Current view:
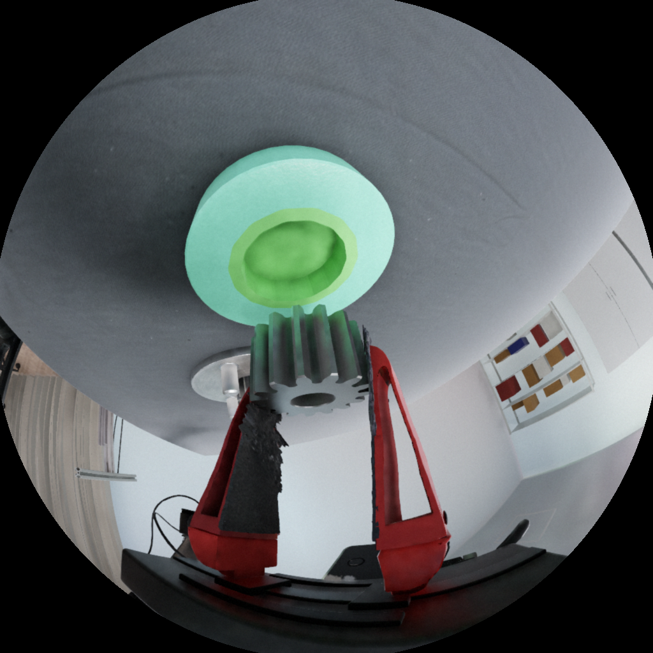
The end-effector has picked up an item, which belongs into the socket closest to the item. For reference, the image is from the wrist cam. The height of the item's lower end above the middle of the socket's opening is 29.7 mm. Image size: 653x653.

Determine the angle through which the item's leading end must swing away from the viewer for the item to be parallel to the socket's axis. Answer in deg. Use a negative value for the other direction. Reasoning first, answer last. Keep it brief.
If it were straight, the item would be seen about 61° from end-on
It's seen about 57° from end-on
Its back end leans 61 - 57 = 4° toward the viewer, so its leading end points away from the viewer
Final answer: -4

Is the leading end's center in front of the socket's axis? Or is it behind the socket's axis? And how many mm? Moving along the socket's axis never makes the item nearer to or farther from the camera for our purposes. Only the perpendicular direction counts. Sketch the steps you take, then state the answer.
Leading end at (305, 339), socket at (295, 266)
Gap along the axis ≈ 29.7 mm
Pushed straight in, it lands at (292, 285)
Its miss has a component of 17.7 px away from the viewer
Scale that way ≈ 1.56 px/mm
Offset = 17.7 / 1.56 = 11.3 mm
Final answer: 11.3 mm behind

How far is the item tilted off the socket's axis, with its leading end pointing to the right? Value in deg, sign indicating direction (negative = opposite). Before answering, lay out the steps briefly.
Leading end at (305, 339)
20 mm back along its center line: (311, 386)
If it were straight, that would be at (318, 386)
The difference has a component of 6.8 px to the left
At about 2.82 px/mm, that's 6.8 / 2.82 = 2.4 mm
Its back end leans asin(2.4 / 20) = 7° that way, so its leading end points to the right
Final answer: 7

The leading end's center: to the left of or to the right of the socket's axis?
Left

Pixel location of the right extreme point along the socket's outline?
(346, 254)

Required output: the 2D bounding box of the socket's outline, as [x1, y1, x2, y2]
[241, 220, 346, 301]

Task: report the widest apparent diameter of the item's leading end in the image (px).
107

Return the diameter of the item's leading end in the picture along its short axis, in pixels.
61

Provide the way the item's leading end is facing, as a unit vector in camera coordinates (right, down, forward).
[-0.14, -0.80, 0.59]

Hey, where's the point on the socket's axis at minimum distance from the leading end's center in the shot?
(310, 322)
